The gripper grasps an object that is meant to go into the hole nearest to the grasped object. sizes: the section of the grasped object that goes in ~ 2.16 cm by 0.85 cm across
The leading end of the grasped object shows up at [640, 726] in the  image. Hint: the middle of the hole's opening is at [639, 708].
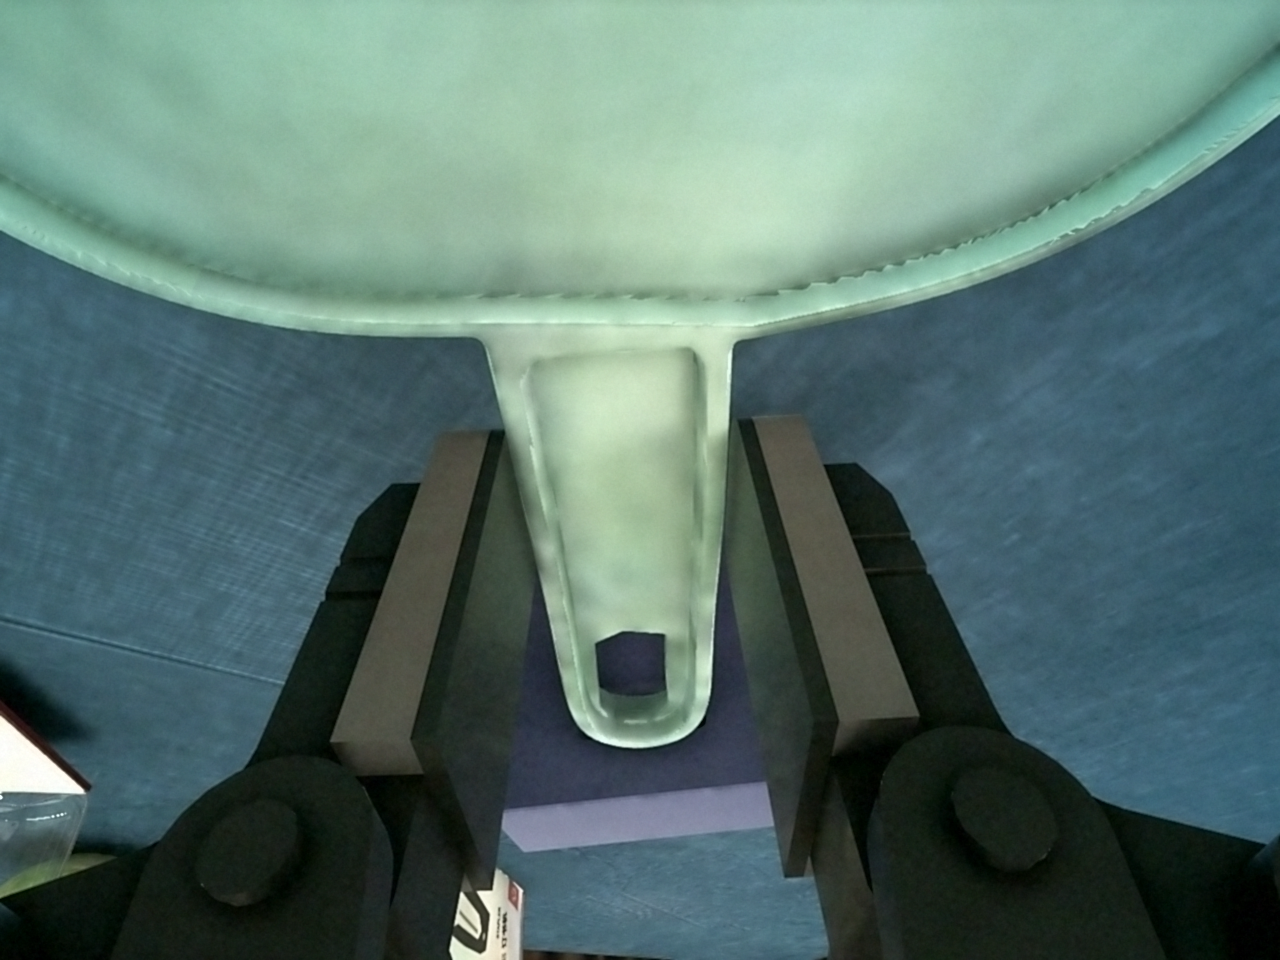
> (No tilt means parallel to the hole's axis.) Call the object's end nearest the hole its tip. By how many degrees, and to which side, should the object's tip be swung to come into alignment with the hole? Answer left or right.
6 degrees, right
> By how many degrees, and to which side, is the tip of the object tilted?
6° to the left
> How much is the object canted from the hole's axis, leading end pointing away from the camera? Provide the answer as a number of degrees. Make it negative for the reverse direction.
-3
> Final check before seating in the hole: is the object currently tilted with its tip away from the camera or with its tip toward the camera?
It is tilted with its tip 3° toward the camera.
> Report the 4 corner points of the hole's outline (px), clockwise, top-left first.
[576, 690], [700, 676], [706, 726], [576, 741]
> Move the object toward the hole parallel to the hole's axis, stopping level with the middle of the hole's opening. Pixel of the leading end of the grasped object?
[642, 731]
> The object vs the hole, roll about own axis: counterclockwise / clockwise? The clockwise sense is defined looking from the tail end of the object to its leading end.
clockwise
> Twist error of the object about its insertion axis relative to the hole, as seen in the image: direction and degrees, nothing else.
clockwise 2°
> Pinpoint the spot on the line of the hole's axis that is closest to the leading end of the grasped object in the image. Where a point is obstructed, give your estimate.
[637, 703]
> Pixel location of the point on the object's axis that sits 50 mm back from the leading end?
[622, 522]
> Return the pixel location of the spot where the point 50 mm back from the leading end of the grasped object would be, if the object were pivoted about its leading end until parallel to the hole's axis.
[582, 552]
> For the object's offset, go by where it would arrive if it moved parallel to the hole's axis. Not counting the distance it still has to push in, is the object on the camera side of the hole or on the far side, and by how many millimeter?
On the camera side, 4 mm.
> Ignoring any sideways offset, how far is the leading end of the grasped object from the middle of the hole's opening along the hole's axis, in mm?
2 mm
